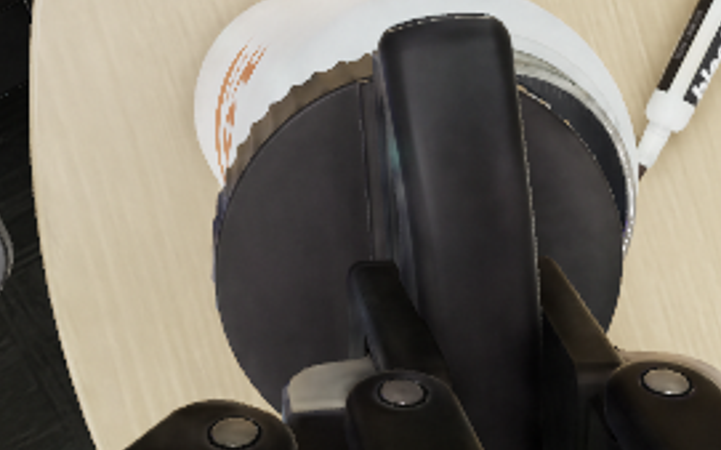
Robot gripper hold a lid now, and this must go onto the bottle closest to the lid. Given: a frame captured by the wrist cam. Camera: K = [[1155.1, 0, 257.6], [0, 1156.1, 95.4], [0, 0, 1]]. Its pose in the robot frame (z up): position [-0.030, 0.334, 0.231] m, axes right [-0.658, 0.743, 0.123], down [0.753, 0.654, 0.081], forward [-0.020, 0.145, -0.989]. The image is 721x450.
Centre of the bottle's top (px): (499, 209)
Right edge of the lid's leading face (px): (583, 232)
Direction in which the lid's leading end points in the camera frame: [-0.04, -0.18, 0.98]
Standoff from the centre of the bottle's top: 15.9 mm
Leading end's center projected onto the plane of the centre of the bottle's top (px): (379, 216)
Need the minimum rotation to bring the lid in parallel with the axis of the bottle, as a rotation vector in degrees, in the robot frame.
[0, -7, 0]
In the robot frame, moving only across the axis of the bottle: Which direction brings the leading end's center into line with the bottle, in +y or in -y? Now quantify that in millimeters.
17.5 mm +y
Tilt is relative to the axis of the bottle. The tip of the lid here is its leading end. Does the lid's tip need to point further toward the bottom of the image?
Yes
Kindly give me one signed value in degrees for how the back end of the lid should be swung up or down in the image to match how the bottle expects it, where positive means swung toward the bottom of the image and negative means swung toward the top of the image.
-6°
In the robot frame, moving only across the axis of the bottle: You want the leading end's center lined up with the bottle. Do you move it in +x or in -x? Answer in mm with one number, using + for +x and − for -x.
-16.7
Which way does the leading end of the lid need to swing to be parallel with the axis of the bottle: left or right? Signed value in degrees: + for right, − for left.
-4
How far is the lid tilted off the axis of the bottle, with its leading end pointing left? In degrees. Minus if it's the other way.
-4
